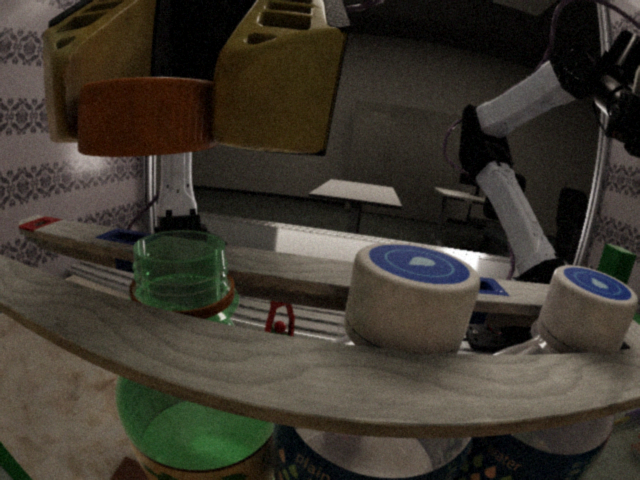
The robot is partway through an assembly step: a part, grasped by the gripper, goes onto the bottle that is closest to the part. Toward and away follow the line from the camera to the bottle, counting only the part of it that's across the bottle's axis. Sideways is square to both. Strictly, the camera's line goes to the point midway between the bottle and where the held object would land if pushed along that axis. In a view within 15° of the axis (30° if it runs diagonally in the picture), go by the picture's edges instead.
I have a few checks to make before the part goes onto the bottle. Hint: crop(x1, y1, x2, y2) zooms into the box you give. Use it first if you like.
crop(0, 0, 350, 350)
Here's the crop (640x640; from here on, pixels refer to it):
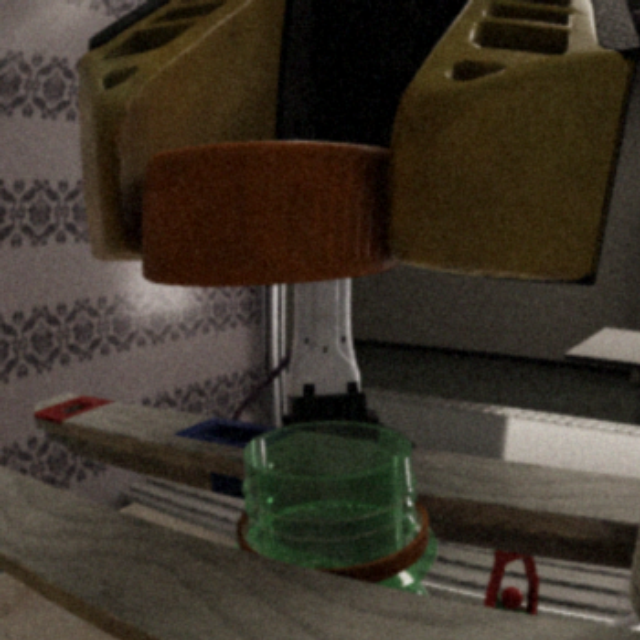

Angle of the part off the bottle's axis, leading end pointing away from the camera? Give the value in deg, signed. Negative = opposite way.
7

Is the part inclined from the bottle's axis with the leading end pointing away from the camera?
yes

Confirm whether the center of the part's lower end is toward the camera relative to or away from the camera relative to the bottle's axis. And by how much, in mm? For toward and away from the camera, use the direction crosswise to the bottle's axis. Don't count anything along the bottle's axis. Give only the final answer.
toward, 11 mm

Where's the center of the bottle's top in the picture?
[327, 445]

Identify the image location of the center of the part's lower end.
[271, 262]

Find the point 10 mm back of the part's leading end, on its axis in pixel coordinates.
[274, 174]

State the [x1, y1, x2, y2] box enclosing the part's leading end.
[142, 247, 399, 287]

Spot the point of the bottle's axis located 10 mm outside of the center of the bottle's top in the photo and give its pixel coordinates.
[325, 376]

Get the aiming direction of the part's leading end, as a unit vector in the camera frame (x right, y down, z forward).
[-0.14, 0.90, 0.41]

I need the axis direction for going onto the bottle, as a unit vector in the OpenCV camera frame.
[-0.10, 0.95, 0.30]

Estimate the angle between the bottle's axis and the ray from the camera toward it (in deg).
71 degrees

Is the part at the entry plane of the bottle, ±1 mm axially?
no

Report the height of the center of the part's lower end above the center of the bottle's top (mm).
26 mm

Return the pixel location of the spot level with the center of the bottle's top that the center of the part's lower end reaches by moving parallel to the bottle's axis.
[278, 479]
